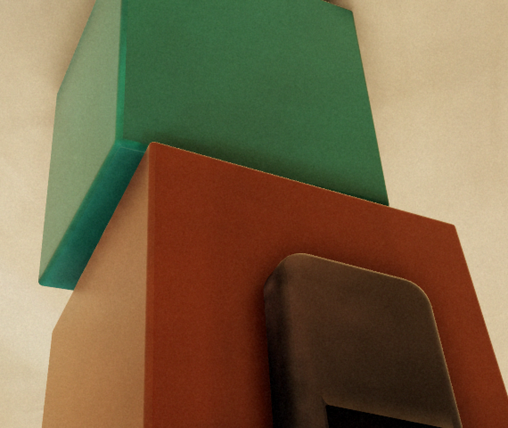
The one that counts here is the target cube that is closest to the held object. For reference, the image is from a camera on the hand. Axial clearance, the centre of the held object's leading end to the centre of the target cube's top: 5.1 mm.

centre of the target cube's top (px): [205, 249]
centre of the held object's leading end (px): [243, 279]
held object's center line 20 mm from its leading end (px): [252, 390]
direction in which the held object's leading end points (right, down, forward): [-0.09, -0.77, 0.64]
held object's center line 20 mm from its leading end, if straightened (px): [250, 397]
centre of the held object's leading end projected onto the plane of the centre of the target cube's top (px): [241, 252]
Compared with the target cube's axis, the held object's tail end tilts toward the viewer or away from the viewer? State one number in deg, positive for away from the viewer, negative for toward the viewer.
-7
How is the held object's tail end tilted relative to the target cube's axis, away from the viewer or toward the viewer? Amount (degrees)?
toward, 7 deg
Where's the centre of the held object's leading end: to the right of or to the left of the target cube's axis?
right
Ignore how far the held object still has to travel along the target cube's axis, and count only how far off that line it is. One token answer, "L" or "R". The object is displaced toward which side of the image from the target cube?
R
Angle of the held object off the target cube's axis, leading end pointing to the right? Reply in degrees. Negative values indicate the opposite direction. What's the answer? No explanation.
-1
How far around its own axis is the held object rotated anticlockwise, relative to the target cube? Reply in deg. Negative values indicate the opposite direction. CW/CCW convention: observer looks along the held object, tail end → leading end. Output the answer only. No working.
0
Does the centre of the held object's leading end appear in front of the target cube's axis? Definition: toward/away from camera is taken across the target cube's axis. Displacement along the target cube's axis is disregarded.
no
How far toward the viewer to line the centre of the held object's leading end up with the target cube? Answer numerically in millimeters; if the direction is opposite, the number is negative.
1.7
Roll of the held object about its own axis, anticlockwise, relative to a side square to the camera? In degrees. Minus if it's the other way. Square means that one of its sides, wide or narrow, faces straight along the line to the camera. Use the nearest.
-28
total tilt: 7 deg
